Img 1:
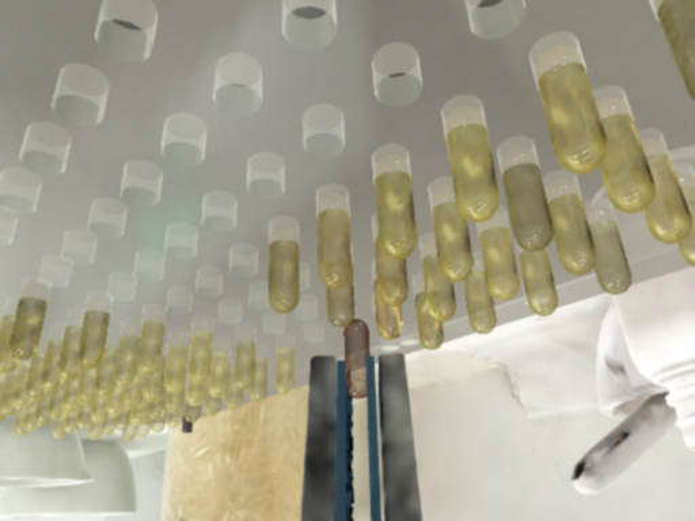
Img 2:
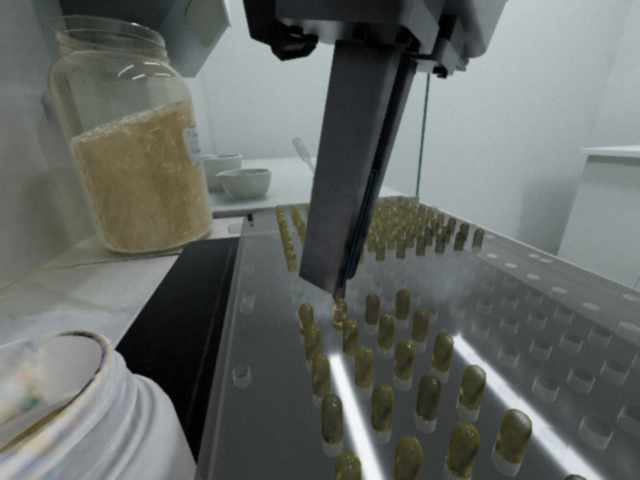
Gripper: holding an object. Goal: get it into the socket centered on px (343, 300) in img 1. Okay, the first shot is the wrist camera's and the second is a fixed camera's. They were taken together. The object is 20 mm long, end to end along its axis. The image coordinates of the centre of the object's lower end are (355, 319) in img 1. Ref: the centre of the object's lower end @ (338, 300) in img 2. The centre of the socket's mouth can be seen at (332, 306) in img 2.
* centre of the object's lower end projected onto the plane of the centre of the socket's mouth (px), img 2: (338, 313)
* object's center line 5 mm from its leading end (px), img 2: (338, 291)

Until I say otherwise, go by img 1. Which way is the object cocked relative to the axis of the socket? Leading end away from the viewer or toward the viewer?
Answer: away

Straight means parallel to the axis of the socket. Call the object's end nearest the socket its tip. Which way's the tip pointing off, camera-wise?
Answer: Away from the camera.

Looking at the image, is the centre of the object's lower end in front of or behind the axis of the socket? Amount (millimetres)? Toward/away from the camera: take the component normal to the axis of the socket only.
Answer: in front, 6 mm

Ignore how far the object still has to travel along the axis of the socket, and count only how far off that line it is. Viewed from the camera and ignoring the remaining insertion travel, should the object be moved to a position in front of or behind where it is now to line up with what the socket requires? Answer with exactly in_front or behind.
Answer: behind
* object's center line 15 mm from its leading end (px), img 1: (358, 379)
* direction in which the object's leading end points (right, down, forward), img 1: [-0.03, -0.87, 0.49]

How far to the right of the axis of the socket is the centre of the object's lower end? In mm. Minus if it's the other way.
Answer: 3

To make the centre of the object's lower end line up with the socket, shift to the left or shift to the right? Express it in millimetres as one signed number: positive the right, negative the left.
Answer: -3
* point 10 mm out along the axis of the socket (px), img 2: (331, 290)
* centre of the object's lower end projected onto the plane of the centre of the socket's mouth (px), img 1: (354, 291)

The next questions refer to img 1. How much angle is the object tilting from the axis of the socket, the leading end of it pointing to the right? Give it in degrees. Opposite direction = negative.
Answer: 0
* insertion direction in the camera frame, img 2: [0.03, 0.93, 0.36]
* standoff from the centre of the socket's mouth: 7 mm

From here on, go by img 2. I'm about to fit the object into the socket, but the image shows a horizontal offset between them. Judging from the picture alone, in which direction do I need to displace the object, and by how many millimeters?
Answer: Left, 3 mm.

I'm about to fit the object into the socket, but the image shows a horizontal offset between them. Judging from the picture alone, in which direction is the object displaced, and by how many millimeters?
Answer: Right, 3 mm.
